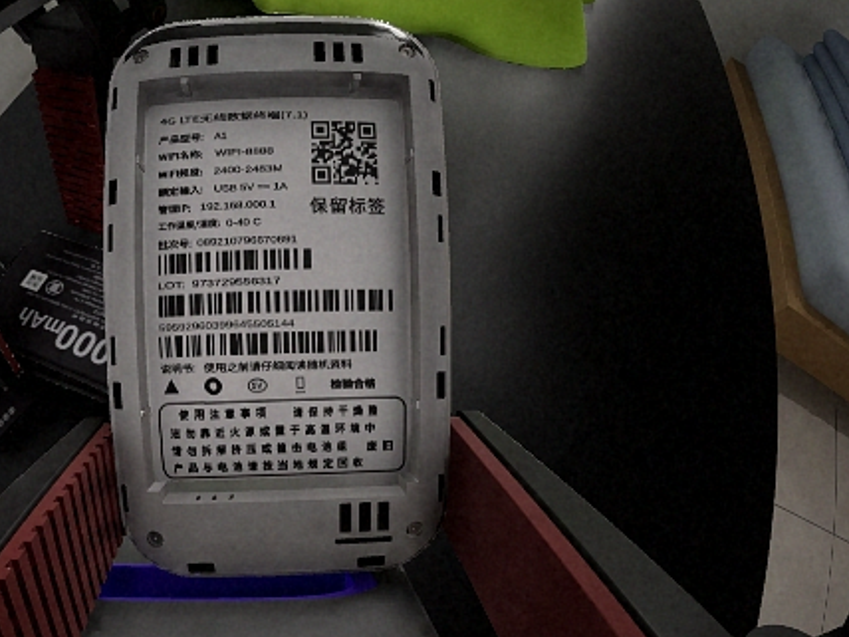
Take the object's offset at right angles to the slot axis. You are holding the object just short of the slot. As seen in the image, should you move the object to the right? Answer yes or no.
No
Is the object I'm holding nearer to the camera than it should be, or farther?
It's nearer than it should be.
